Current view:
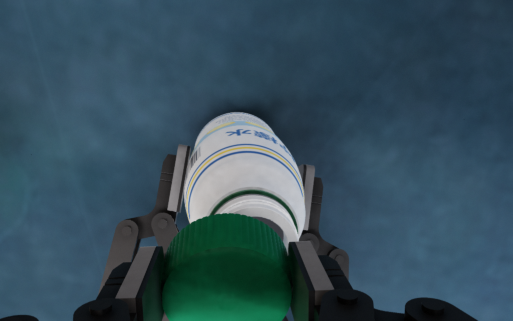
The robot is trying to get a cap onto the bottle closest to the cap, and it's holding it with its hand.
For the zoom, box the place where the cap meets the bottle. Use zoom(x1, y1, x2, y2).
zoom(60, 81, 300, 321)
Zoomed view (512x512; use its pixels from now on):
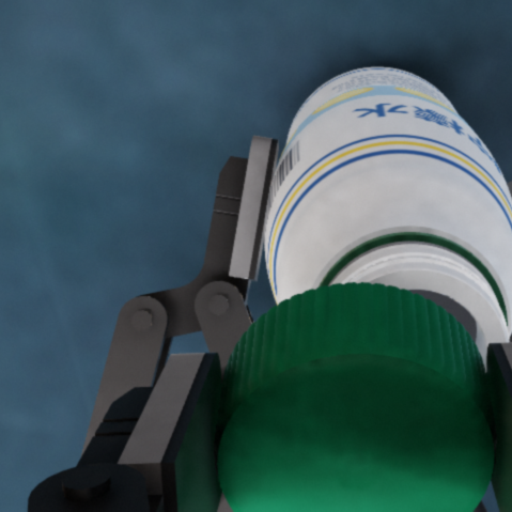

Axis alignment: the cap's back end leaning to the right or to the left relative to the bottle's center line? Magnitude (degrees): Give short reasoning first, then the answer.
Leading end at (355, 391)
10 mm back along its center line: (356, 434)
If it were straight, that would be at (356, 420)
The difference has a component of 1.7 px to the left
At about 6.68 px/mm, that's 1.7 / 6.68 = 0.3 mm
Its back end leans asin(0.3 / 10) = 2° that way, so its leading end points to the right
Final answer: 2° left

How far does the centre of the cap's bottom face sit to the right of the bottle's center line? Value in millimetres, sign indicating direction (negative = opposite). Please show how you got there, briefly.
Leading end at (355, 391), bottle at (413, 360)
Gap along the axis ≈ 15.6 mm
Pushed straight on, it lands at (354, 354)
Its miss has a component of 58.4 px to the left
Scale that way ≈ 5.71 px/mm
Offset = 58.4 / 5.71 = 10.2 mm
Final answer: -10.2

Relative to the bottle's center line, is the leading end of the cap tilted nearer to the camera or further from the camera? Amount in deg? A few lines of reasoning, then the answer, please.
Leading end at (355, 391)
10 mm back along its center line: (356, 434)
If it were straight, that would be at (356, 420)
The difference has a component of 15.7 px further from the camera
At about 6.15 px/mm, that's 15.7 / 6.15 = 2.6 mm
Its back end leans asin(2.6 / 10) = 15° that way, so its leading end points nearer to the camera
Final answer: 15° nearer

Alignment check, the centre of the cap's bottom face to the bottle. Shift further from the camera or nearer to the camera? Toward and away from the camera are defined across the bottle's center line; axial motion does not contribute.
Further

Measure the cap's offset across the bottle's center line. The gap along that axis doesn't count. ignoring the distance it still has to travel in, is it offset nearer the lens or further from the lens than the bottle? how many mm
nearer the lens, 2.5 mm

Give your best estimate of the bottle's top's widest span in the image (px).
195

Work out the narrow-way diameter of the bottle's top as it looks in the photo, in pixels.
180

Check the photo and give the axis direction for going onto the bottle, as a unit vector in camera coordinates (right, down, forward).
[-0.08, -0.21, 0.98]
